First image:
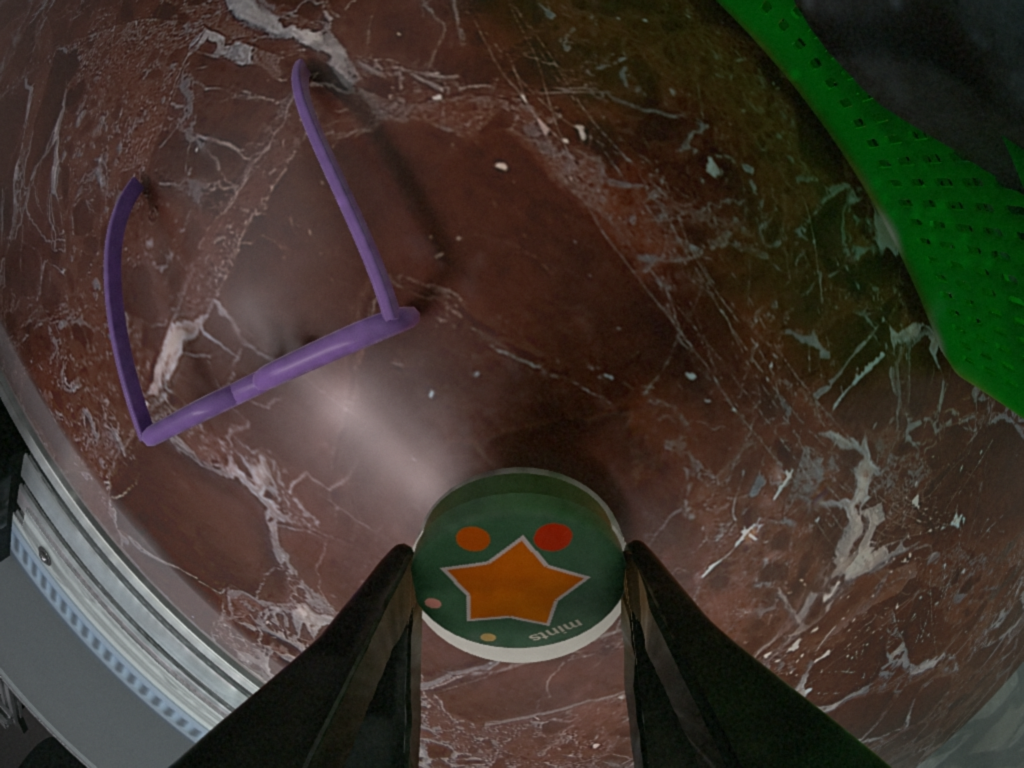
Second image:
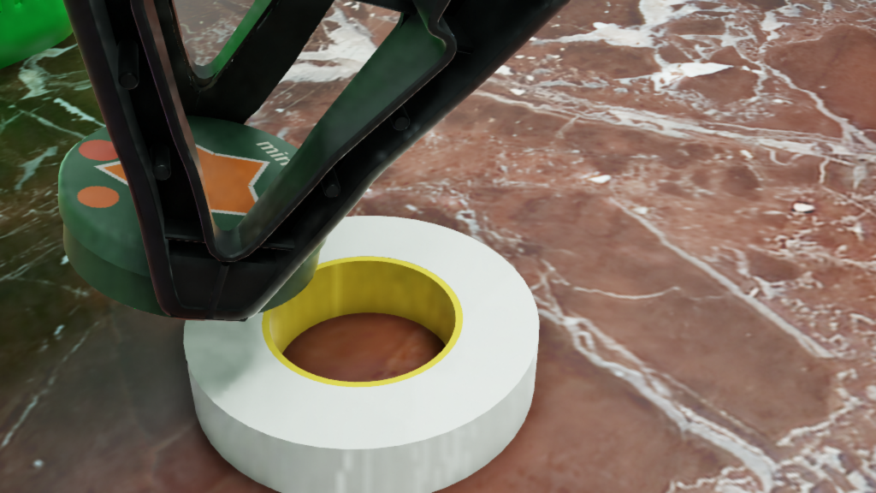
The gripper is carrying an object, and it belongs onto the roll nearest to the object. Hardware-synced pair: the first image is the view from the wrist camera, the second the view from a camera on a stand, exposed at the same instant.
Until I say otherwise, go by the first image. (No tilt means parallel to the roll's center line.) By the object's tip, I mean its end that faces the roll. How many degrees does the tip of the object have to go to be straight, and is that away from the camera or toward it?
12°, away from the camera
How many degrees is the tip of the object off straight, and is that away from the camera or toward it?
12°, toward the camera
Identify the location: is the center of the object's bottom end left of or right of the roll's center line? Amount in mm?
Left, 0.5 mm
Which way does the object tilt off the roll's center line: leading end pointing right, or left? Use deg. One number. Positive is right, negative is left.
-1
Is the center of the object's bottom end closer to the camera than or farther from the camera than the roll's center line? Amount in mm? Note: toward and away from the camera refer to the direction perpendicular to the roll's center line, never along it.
Closer, 30.9 mm
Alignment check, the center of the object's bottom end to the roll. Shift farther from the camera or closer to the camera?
Farther
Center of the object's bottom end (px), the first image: [518, 546]
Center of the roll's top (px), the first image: [519, 588]
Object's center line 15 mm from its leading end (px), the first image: [518, 593]
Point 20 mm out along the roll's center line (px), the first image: [519, 630]
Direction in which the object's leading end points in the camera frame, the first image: [0.00, -0.42, 0.91]
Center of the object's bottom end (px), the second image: [194, 246]
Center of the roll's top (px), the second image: [363, 316]
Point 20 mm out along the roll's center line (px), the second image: [359, 237]
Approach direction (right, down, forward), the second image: [-0.01, 0.80, 0.60]
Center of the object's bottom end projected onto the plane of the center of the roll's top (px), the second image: [209, 338]
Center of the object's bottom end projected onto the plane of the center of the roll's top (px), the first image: [518, 503]
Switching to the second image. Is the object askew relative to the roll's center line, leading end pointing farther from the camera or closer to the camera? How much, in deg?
Closer, 1 degree
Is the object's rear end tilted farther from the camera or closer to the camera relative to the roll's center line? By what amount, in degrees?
Farther, 1 degree
